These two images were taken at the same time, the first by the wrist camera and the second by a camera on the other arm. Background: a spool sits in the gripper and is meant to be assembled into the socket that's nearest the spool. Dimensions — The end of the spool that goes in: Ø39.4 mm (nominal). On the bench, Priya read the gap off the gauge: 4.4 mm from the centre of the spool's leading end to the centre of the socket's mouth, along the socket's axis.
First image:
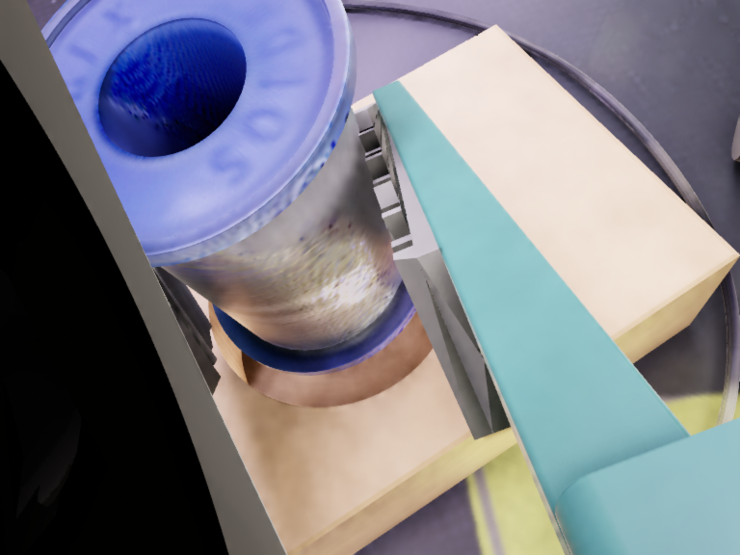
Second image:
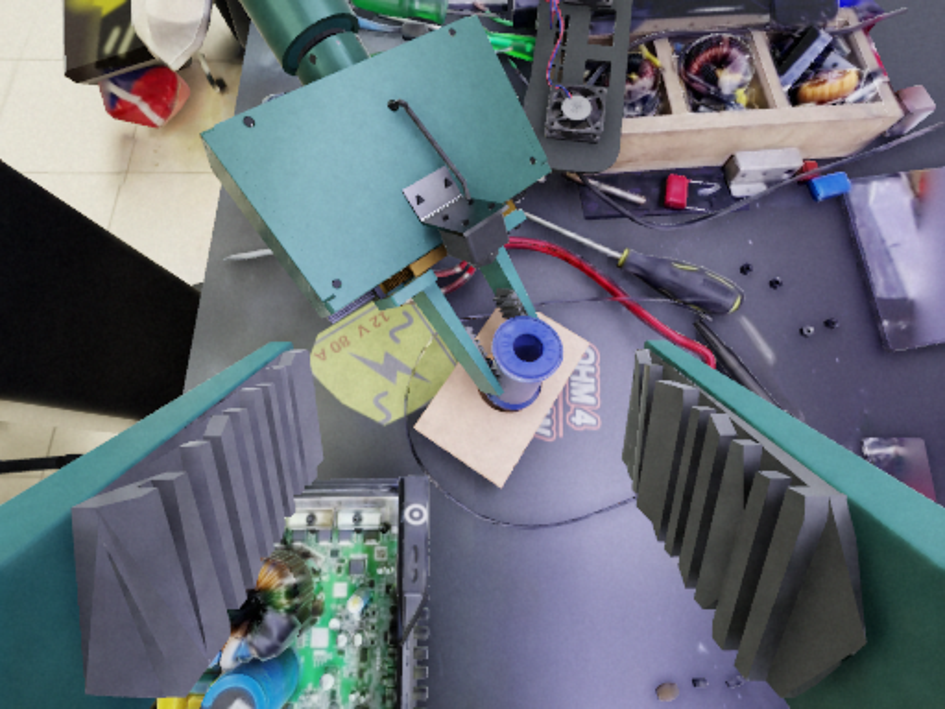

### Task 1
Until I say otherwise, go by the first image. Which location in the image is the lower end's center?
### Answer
x=319, y=263
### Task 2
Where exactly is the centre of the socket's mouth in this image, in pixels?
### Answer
x=329, y=287
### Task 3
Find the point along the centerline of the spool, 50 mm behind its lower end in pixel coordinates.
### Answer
x=178, y=93
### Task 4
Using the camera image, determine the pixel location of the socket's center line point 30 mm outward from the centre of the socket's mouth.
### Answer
x=296, y=190
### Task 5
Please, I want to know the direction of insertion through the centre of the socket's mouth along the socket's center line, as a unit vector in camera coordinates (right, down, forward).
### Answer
[0.10, 0.46, 0.88]
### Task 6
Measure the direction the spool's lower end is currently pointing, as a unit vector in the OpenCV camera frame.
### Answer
[0.25, 0.35, 0.90]
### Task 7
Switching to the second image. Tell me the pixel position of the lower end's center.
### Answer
x=511, y=381
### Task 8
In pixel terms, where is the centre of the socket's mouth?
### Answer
x=508, y=380
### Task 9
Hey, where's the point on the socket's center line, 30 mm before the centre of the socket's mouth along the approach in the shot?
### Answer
x=512, y=370
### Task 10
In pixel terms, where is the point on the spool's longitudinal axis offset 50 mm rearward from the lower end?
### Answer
x=527, y=350
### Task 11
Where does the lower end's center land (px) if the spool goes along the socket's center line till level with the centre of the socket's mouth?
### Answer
x=511, y=383
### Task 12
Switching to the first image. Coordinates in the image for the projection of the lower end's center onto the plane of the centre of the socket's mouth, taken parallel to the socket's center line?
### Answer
x=323, y=275
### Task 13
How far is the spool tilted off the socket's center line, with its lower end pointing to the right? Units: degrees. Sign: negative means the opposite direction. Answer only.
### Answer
10
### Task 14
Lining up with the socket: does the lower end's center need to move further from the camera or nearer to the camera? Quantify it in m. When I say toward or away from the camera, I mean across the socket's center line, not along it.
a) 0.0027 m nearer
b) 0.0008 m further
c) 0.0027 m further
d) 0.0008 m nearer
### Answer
a
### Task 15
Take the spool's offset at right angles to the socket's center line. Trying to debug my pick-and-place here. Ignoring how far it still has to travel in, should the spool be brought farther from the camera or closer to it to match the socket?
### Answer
Closer
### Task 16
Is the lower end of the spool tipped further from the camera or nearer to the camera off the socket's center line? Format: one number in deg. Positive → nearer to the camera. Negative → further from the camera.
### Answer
-3
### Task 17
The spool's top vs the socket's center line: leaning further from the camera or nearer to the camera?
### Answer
nearer
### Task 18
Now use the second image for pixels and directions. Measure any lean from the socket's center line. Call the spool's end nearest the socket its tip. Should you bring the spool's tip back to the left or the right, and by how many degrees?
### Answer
The right, 5°
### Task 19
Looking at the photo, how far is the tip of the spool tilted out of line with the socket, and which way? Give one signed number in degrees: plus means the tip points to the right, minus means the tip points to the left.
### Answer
-5°
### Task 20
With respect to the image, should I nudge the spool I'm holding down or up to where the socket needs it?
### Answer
up
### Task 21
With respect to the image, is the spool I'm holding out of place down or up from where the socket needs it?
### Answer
down
